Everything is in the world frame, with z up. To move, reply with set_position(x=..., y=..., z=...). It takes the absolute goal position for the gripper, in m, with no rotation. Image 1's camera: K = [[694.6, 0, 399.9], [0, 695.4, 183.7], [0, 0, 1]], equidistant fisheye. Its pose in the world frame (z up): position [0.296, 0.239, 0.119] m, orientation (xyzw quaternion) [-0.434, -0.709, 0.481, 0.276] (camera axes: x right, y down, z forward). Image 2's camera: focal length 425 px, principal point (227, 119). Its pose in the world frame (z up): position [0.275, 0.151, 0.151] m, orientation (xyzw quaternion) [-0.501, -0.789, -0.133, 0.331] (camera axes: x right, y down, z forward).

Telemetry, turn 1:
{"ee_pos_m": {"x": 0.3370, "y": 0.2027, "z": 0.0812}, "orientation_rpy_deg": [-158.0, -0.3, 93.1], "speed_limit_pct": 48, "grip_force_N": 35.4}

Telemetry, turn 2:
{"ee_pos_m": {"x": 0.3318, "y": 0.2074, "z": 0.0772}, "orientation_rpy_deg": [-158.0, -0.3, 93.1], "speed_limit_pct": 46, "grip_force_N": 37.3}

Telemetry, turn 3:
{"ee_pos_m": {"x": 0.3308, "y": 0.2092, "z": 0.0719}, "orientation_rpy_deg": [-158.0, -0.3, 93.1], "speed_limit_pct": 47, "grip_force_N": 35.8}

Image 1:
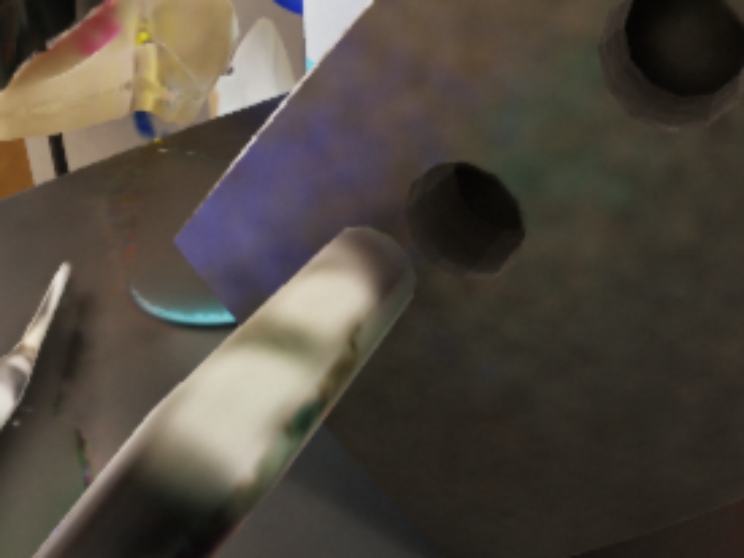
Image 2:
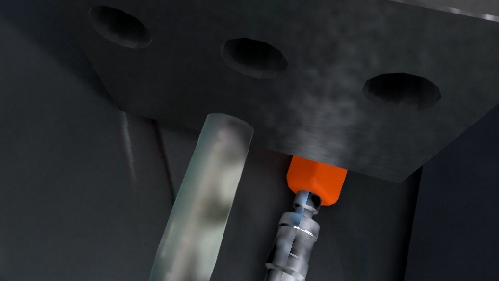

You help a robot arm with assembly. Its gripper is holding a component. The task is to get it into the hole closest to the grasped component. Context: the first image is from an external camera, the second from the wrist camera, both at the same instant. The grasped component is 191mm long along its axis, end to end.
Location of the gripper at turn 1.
{"x": 0.3370, "y": 0.2027, "z": 0.0812}

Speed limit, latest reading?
47%
